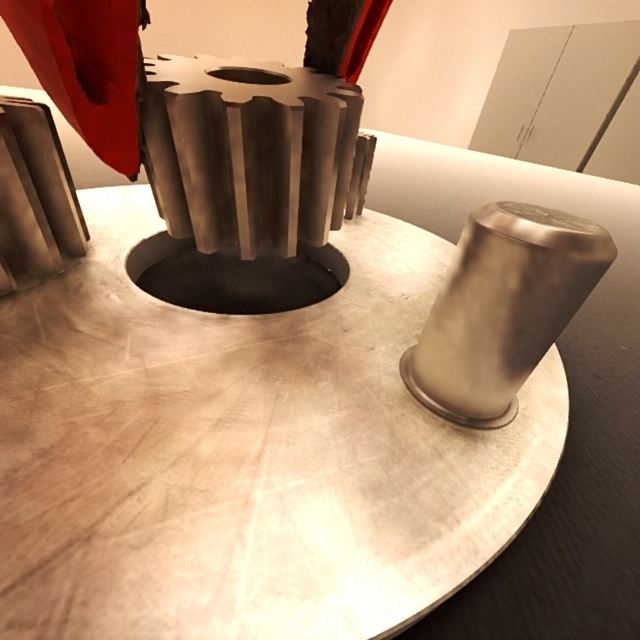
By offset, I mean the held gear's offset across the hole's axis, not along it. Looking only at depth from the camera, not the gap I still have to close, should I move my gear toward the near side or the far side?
Toward the near side.
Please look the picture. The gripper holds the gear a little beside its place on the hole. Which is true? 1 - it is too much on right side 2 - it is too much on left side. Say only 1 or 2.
1
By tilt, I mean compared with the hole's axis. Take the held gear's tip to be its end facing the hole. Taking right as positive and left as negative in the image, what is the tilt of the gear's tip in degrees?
3°
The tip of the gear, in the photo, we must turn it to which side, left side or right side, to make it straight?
left
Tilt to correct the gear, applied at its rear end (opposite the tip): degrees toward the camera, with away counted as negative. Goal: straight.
-11°
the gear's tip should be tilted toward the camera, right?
yes
